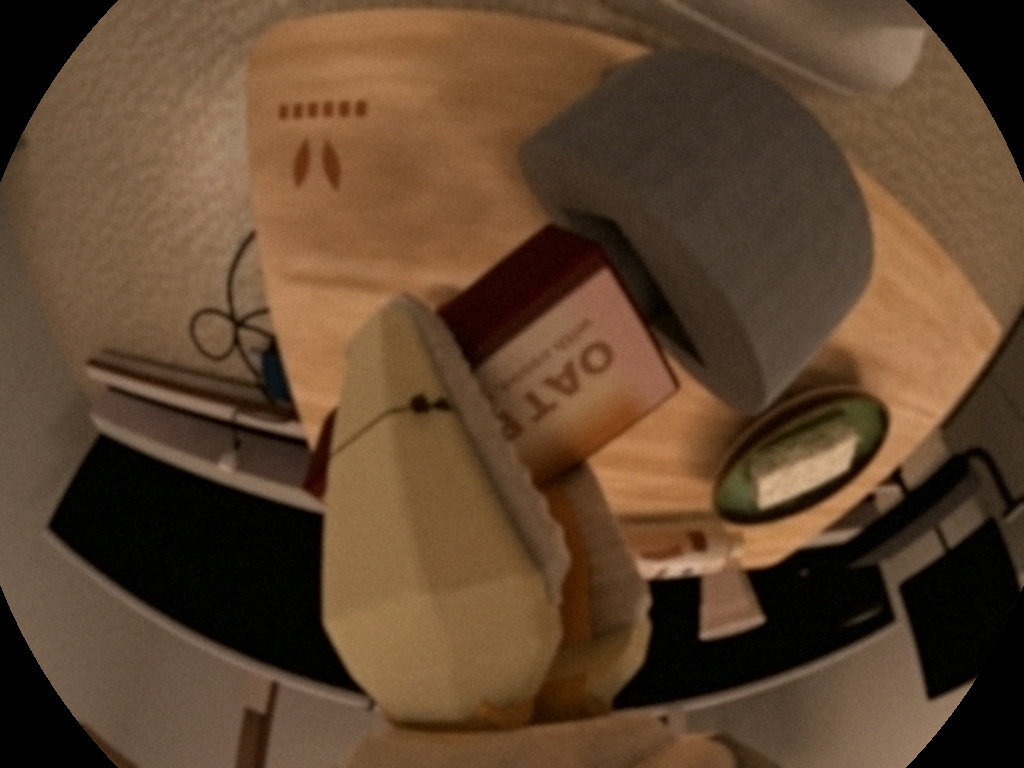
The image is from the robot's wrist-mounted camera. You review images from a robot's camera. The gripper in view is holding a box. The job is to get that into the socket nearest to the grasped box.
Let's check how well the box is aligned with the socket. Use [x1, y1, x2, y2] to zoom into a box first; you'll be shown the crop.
[390, 70, 780, 460]
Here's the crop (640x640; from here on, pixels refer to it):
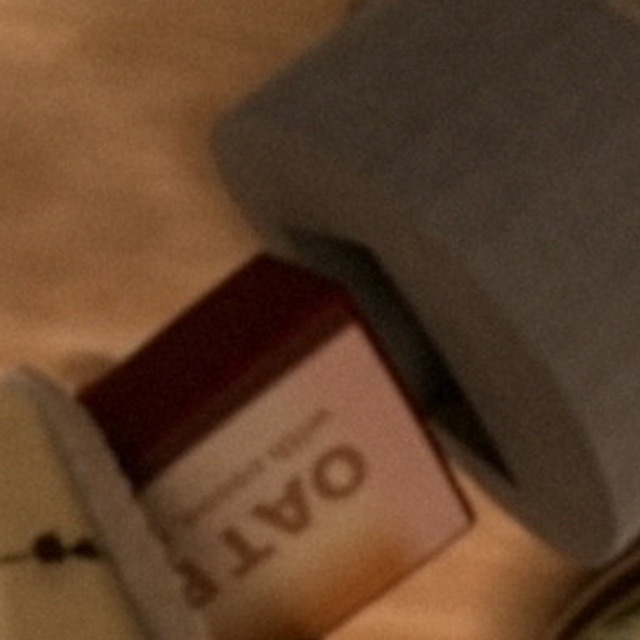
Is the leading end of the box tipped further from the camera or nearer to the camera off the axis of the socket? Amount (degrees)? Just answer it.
1 degree further
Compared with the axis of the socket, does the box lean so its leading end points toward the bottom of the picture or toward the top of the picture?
Down
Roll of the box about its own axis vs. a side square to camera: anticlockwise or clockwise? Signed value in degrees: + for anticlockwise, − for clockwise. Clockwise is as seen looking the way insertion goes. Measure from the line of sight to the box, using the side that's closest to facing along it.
-31
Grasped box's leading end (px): (375, 378)
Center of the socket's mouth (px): (401, 350)
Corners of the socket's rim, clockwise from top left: (274, 223), (367, 244), (521, 492), (418, 412)
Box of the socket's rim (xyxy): [274, 223, 521, 492]
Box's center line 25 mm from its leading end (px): (278, 453)
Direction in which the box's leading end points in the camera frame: [0.78, -0.60, -0.18]
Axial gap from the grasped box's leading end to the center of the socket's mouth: 8.5 mm
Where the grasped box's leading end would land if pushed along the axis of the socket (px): (405, 352)
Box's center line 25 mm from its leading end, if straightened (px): (284, 460)
